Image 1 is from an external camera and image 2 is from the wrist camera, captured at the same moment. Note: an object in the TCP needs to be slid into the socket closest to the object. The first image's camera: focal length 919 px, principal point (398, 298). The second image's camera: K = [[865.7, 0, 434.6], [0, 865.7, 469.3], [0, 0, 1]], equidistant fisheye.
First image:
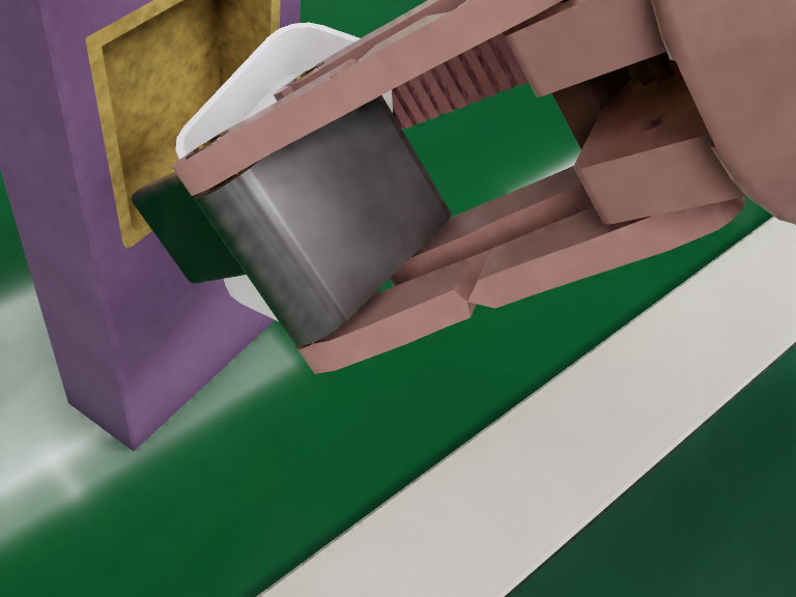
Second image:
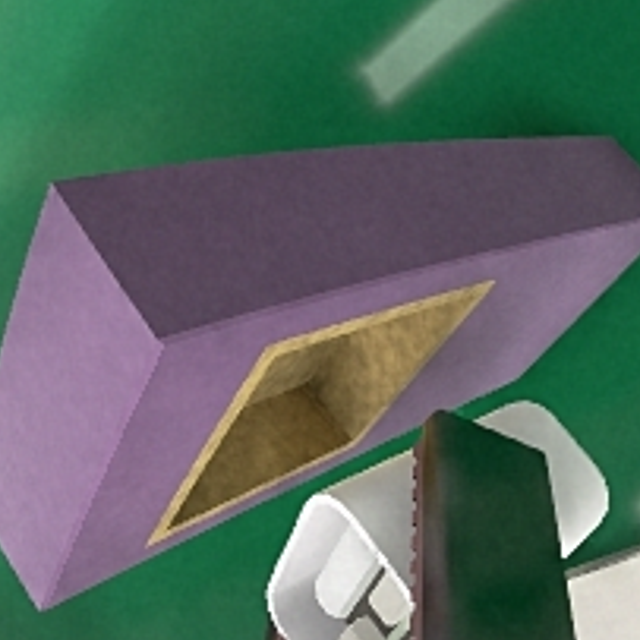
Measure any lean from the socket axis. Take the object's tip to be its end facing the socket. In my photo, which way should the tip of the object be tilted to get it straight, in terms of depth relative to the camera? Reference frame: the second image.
Toward the camera
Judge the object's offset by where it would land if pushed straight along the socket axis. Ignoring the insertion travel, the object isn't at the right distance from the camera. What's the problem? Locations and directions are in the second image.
It's too far from the camera.
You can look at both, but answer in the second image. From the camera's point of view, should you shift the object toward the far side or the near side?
The near side
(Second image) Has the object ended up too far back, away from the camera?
Yes
